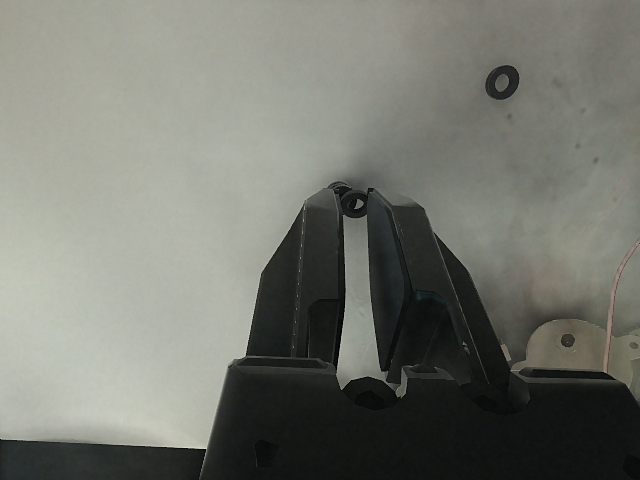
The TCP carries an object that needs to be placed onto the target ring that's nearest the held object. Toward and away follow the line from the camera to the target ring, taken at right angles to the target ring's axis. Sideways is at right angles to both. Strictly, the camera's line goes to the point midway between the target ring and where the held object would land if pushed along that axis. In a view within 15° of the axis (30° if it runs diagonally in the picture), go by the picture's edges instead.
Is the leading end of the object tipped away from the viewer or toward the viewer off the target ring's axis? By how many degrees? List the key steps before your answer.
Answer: Leading end at (355, 202)
10 mm back along its center line: (357, 222)
If it were straight, that would be at (360, 212)
The difference has a component of 7.9 px away from the viewer
At about 3.29 px/mm, that's 7.9 / 3.29 = 2.4 mm
Its rear end leans asin(2.4 / 10) = 14° that way, so its leading end points toward the viewer
Answer: 14° toward
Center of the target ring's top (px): (342, 201)
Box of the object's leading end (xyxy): [340, 189, 371, 214]
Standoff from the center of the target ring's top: 3.0 mm
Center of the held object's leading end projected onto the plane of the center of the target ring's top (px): (354, 199)
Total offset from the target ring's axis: 3.8 mm
